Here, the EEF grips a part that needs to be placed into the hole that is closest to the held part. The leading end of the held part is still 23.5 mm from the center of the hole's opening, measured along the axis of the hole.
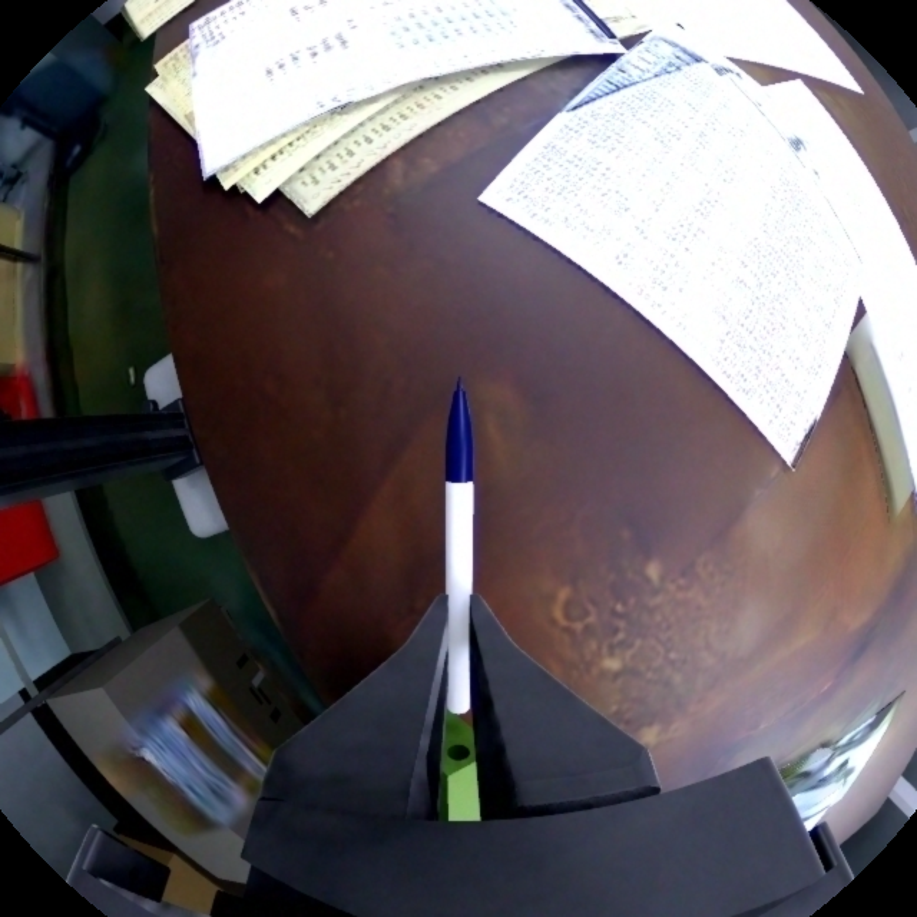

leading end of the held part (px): (458, 706)
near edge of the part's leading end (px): (458, 713)
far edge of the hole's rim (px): (458, 744)
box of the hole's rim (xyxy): [446, 744, 469, 760]
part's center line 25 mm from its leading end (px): (458, 650)
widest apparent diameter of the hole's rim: 23 px
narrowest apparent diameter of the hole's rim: 16 px
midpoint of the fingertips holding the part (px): (458, 609)
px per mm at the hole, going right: 2.7
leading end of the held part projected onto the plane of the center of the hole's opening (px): (458, 749)

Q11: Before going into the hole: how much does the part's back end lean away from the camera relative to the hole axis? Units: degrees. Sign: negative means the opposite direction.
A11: -1

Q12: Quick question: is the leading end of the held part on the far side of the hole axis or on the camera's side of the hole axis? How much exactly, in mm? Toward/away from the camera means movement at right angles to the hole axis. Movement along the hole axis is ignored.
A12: 1.6 mm to the far side

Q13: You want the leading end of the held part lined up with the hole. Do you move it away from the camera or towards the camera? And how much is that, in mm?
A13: 1.6 mm towards

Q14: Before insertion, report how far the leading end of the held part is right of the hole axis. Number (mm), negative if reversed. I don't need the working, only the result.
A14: -0.1
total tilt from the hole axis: 1 degree
